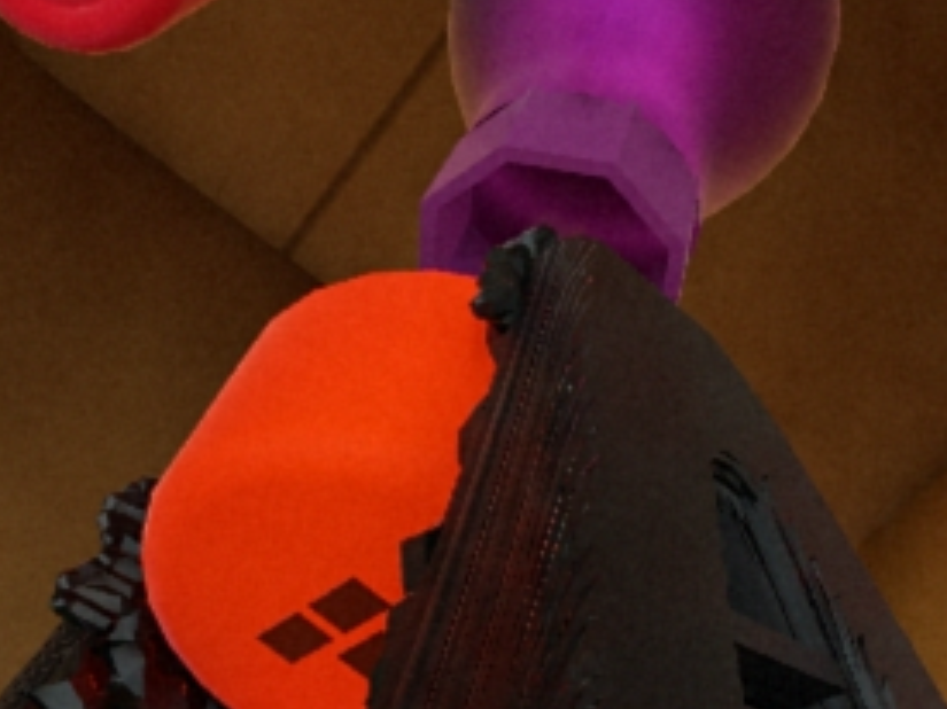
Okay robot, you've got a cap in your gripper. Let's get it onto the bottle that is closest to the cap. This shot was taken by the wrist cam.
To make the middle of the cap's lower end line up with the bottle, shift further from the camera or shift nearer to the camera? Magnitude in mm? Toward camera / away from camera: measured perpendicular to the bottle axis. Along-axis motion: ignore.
3.2 mm further
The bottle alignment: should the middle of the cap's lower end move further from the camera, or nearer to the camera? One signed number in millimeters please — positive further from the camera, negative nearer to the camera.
3.2
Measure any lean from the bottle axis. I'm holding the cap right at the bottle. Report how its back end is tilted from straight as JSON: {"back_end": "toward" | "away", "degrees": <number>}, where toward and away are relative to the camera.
{"back_end": "toward", "degrees": 3.6}
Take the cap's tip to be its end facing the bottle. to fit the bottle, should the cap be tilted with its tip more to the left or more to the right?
right
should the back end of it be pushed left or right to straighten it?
left
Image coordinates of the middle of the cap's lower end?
(451,472)
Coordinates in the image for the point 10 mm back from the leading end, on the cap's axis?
(408,580)
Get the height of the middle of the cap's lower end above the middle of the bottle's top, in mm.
29.4
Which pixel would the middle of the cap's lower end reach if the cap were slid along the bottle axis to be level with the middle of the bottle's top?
(551,240)
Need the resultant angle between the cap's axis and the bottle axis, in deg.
4.0
